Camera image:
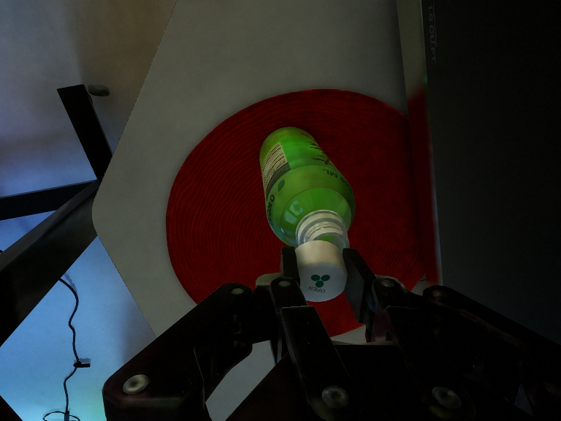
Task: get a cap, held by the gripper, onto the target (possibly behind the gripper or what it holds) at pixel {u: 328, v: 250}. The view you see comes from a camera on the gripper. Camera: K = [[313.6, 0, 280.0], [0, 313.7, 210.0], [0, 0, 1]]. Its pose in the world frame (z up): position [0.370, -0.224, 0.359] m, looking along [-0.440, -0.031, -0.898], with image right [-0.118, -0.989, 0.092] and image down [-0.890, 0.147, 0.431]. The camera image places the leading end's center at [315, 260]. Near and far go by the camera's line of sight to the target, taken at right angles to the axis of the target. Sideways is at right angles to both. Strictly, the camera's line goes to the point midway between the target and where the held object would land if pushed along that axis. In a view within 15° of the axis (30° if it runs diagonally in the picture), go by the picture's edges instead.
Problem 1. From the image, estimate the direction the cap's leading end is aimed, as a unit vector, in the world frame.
[0.10, -0.08, -0.99]

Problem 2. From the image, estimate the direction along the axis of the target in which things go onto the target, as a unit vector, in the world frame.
[0.00, 0.00, -1.00]

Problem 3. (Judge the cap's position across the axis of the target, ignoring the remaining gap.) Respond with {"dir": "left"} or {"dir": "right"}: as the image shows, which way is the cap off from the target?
{"dir": "left"}

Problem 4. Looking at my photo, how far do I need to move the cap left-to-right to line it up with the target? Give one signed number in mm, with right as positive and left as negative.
+8.7 mm

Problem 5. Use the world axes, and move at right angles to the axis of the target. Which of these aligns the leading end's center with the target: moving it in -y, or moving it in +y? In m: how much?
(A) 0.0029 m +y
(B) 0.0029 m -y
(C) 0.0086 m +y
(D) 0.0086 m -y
D

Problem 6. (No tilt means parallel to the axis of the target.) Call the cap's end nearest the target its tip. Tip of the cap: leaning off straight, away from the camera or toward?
Toward

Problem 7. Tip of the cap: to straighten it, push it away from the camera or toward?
Away

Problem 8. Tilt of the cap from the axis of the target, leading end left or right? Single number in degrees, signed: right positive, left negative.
6
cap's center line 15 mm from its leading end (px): [319, 279]
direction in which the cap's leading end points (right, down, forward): [-0.03, -0.53, 0.85]
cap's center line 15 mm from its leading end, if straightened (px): [321, 277]
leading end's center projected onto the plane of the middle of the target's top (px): [313, 255]
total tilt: 7°
